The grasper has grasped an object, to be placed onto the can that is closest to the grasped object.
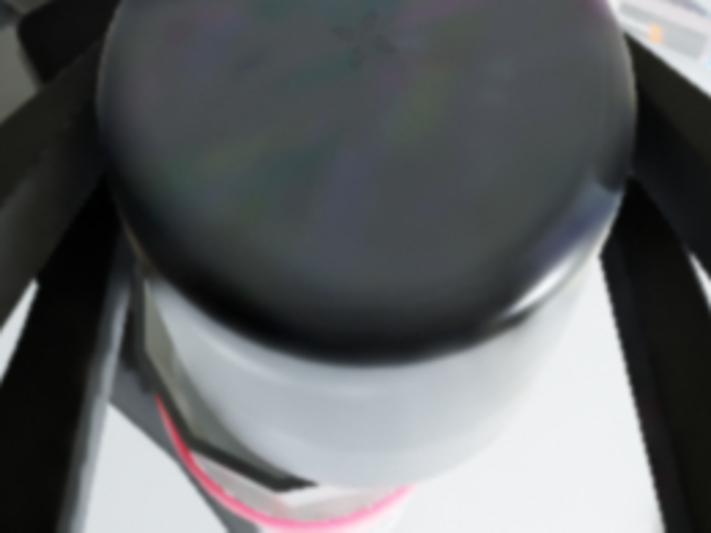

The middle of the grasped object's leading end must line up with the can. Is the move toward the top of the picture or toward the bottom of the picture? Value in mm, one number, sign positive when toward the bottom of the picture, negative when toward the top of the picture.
2.8
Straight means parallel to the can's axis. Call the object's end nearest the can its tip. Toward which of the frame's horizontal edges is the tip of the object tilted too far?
Toward the bottom edge
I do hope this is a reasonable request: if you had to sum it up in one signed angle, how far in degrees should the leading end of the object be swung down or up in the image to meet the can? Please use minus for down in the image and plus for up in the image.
+5°
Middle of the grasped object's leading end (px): (363, 234)
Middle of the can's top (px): (304, 267)
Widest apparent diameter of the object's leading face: 439 px
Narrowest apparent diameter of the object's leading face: 401 px
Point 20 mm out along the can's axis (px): (296, 226)
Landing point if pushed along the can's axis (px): (363, 245)
